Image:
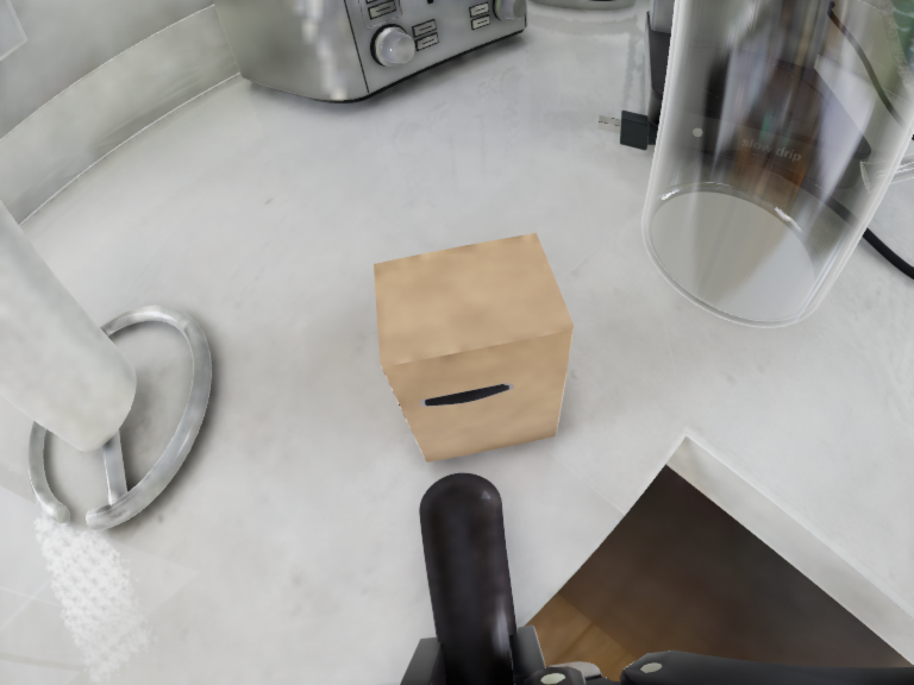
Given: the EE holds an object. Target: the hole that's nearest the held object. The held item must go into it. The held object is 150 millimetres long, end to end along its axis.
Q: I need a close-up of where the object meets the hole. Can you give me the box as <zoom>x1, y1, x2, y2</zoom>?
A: <zoom>180, 225, 640, 685</zoom>
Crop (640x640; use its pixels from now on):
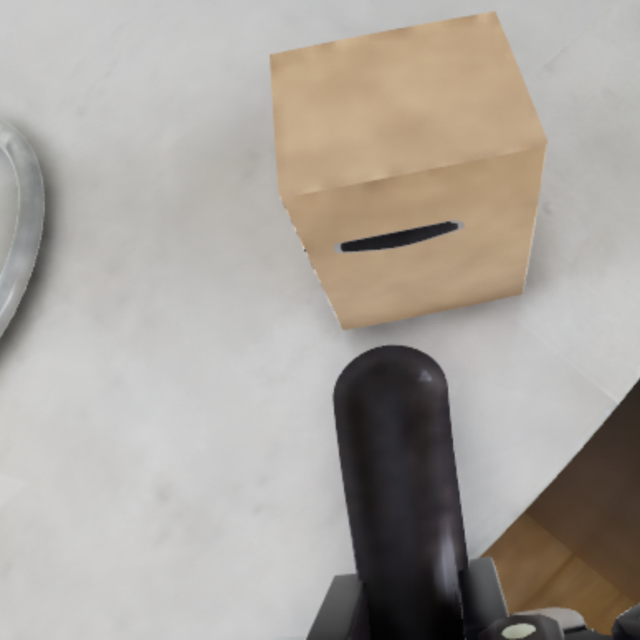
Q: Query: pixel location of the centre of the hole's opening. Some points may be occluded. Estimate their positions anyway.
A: [399, 239]
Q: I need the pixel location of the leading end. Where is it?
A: [383, 347]
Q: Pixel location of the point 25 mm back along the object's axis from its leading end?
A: [399, 452]
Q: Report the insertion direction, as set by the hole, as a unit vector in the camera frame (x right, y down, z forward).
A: [-0.16, -0.79, 0.59]
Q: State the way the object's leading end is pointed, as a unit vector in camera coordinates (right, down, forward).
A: [-0.13, -0.75, 0.65]
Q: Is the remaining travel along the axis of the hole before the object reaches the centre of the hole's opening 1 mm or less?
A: no
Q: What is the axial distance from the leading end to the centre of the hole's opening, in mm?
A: 18.7
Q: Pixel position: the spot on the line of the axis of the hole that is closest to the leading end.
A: [415, 316]
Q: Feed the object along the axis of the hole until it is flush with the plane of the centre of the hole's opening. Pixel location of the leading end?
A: [371, 275]
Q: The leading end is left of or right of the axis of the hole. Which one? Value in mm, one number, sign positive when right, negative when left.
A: -7.8
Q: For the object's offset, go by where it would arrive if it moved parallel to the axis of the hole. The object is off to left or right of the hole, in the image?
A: Left
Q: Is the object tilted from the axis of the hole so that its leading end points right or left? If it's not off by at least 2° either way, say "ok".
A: ok
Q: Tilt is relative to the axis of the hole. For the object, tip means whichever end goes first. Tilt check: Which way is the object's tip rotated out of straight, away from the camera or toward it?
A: The tip is rotated 4° away from the camera.
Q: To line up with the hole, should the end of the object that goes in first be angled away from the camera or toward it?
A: toward
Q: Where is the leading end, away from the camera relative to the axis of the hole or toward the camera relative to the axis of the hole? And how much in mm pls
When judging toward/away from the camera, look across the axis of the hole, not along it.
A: 15.1 mm away
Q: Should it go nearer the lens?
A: Yes
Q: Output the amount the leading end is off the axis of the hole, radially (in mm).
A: 17.0
